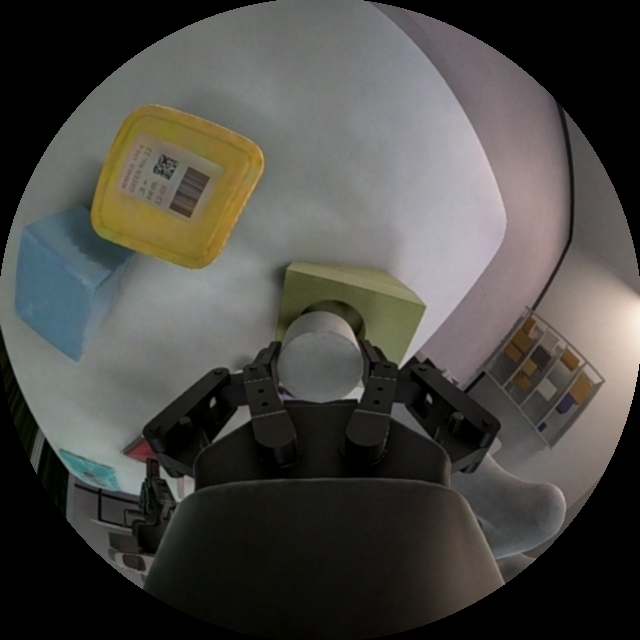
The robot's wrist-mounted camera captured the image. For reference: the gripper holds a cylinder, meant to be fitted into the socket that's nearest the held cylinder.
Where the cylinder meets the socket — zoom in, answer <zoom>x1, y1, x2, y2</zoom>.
<zoom>270, 280, 410, 420</zoom>
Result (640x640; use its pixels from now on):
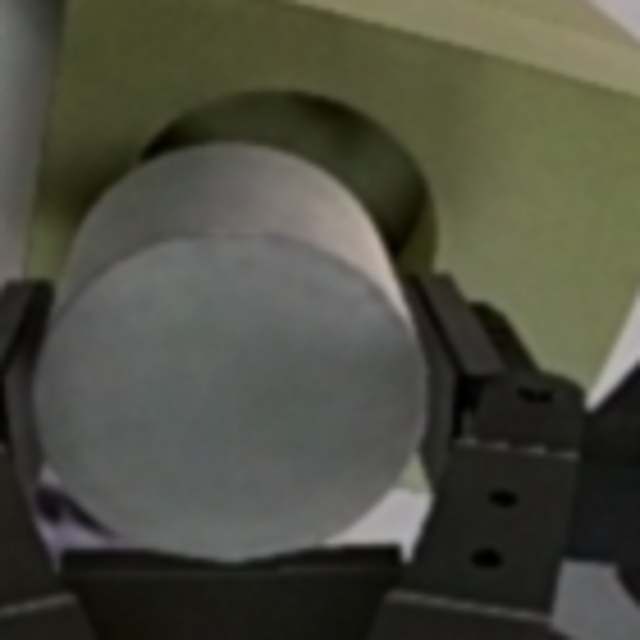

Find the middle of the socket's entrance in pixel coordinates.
(276, 241)

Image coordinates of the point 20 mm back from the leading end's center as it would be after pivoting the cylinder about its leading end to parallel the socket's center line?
(214, 366)

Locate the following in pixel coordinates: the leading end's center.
(226, 295)

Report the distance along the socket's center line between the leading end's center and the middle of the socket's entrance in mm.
7 mm

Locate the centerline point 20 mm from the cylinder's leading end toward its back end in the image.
(228, 354)

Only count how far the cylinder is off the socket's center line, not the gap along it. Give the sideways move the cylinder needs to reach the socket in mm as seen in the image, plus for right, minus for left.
+7 mm

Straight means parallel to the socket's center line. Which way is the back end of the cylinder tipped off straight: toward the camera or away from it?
The back end is tipped toward the camera.

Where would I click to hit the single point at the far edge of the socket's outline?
(256, 370)

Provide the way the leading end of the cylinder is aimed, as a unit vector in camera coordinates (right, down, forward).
[-0.02, -0.33, 0.94]

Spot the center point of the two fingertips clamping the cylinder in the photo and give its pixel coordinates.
(229, 343)

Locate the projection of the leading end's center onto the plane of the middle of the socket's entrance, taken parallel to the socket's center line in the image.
(230, 275)

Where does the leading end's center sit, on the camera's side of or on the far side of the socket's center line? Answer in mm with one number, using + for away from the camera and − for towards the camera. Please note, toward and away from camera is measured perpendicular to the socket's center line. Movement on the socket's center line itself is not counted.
8

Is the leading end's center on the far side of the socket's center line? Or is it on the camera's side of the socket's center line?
Far side

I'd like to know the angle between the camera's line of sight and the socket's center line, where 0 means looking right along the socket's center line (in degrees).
29

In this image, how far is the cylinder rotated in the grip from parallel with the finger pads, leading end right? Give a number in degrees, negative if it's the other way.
-1

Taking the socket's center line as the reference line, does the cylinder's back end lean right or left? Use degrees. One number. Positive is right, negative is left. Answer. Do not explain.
5

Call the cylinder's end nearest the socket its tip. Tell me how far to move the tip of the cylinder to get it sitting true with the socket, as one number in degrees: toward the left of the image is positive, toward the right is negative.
-5°
